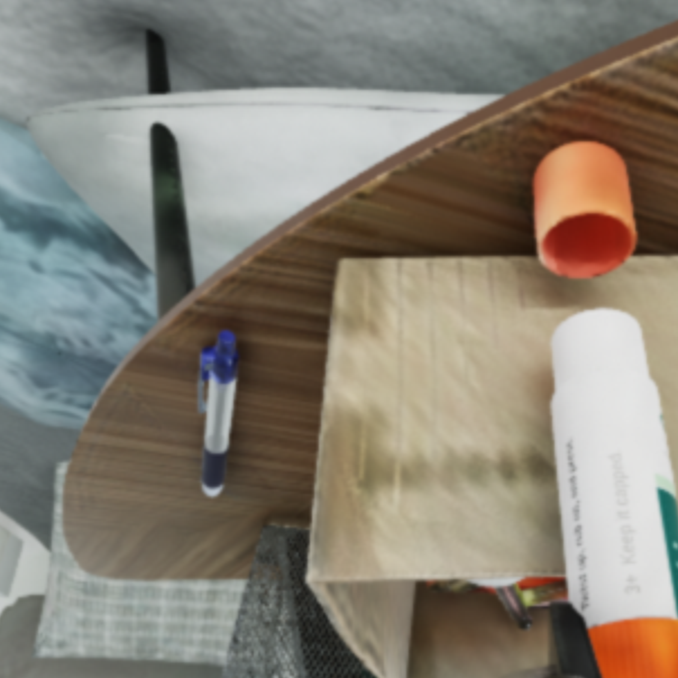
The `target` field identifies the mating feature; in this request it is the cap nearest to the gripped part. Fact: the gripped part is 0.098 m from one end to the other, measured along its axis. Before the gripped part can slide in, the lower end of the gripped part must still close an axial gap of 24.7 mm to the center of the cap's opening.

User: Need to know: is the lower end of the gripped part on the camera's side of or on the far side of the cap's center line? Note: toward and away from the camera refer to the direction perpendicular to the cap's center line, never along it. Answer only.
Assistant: Far side

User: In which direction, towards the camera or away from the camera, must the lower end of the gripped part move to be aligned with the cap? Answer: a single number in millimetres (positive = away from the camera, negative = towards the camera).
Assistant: -7.4

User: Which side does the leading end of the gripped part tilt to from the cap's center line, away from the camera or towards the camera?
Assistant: Away

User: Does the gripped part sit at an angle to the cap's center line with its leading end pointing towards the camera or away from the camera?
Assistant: Away

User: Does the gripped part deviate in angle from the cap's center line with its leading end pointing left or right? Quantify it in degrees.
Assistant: 1 deg left
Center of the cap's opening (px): (586, 246)
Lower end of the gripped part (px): (596, 339)
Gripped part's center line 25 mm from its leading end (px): (606, 419)
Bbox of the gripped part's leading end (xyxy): [551, 308, 641, 366]
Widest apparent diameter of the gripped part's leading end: 91 px
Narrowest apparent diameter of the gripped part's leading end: 56 px
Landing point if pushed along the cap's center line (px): (588, 264)
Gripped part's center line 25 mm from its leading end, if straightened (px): (604, 423)
